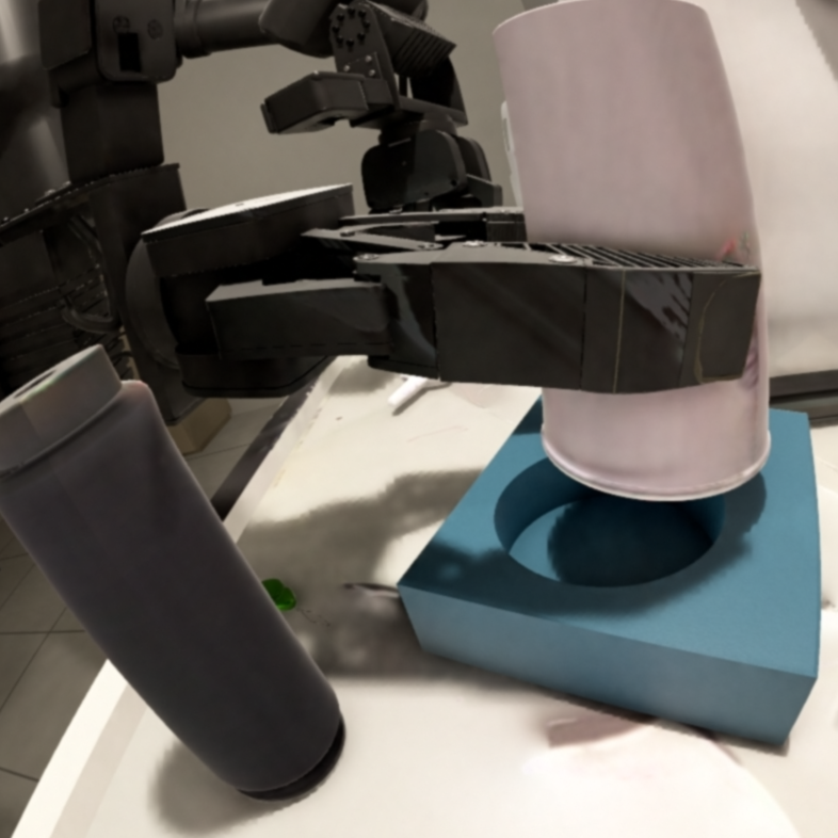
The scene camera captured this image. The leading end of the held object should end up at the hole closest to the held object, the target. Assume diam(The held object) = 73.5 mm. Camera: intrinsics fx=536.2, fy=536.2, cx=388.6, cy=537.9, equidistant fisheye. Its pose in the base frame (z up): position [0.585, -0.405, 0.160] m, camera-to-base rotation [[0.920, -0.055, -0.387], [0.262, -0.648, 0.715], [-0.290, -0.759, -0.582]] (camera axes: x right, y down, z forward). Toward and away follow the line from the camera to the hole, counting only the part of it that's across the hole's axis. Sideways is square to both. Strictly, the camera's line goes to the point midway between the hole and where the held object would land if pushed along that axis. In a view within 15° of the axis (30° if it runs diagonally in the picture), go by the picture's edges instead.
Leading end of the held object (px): (656, 432)
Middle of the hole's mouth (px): (609, 502)
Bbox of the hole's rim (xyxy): [494, 443, 725, 586]
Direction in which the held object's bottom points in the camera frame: [0.26, 0.76, 0.59]
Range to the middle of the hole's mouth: 17.5 cm
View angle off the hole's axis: 53°

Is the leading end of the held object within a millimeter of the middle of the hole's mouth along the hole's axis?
No
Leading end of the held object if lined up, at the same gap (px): (605, 453)
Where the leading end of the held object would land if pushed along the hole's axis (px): (657, 481)

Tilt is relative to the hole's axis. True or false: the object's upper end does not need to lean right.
true

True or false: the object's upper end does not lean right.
false

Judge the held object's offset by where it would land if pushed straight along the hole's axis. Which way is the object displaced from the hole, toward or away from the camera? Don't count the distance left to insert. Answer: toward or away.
away

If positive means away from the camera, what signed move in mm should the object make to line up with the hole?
-11.3 mm

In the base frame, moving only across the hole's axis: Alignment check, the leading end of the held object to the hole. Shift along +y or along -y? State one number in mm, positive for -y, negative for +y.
10.0

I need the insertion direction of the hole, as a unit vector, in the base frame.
[0.00, 0.00, -1.00]

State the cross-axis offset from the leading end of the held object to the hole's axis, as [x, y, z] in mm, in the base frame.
[-17.2, -10.0, 0.0]
